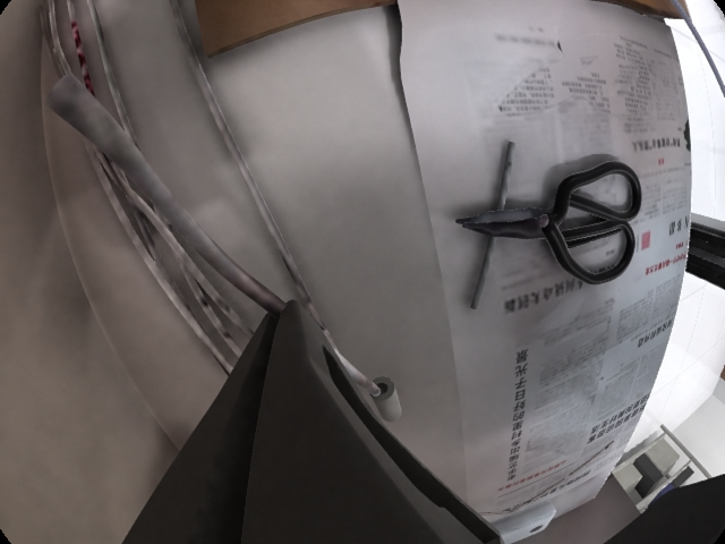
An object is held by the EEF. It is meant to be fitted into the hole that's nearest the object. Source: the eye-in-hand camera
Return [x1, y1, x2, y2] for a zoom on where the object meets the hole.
[310, 330, 430, 450]
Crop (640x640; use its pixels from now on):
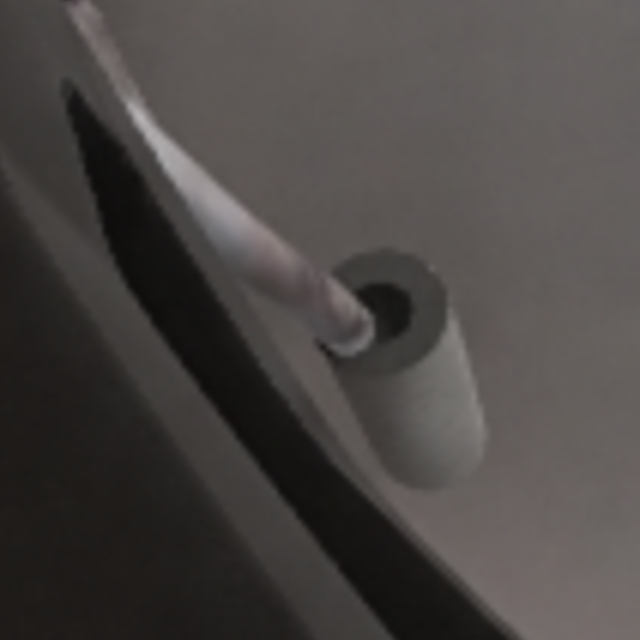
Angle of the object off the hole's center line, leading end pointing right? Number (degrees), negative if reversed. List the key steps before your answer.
Leading end at (348, 329)
30 mm back along its center line: (221, 235)
If it were straight, that would be at (287, 194)
The difference has a component of 77.0 px left
At about 13.52 px/mm, that's 77.0 / 13.52 = 5.7 mm
Its rear end leans asin(5.7 / 30) = 11° that way, so its leading end points right
Answer: 11
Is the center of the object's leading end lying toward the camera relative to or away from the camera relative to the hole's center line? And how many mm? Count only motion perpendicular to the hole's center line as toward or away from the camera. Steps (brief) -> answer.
Leading end at (348, 329), hole at (379, 311)
Gap along the axis ≈ 4.0 mm
Pushed straight in, it lands at (355, 344)
Its miss has a component of 20.6 px toward the camera
Scale that way ≈ 9.9 px/mm
Offset = 20.6 / 9.9 = 2.1 mm
Answer: toward, 2.1 mm
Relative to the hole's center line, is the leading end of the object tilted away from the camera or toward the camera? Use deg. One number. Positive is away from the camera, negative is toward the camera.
2
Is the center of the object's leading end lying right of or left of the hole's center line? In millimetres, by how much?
left, 3.2 mm
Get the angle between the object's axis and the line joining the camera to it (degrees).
23 degrees
